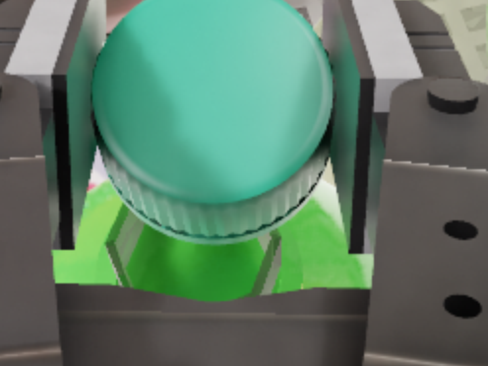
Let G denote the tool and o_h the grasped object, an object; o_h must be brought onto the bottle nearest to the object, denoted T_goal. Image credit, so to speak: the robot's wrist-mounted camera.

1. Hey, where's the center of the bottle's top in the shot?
(193, 239)

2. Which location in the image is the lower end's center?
(215, 130)

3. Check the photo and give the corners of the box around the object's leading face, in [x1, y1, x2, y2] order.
[99, 25, 331, 244]

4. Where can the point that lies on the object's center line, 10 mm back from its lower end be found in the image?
(213, 103)

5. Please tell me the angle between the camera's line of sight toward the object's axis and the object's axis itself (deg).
20

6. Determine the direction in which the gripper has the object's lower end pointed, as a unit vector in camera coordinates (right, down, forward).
[0.05, 0.44, 0.90]

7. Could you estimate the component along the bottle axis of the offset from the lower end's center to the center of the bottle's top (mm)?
21

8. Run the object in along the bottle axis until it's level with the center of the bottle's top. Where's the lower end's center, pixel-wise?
(221, 192)

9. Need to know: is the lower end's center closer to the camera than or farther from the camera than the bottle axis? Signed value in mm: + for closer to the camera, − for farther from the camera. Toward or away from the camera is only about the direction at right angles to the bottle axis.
-7

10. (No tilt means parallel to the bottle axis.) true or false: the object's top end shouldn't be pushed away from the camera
false

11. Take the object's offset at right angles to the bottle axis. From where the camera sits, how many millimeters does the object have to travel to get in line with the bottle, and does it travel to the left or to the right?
5 mm, to the left

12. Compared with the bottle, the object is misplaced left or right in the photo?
Right
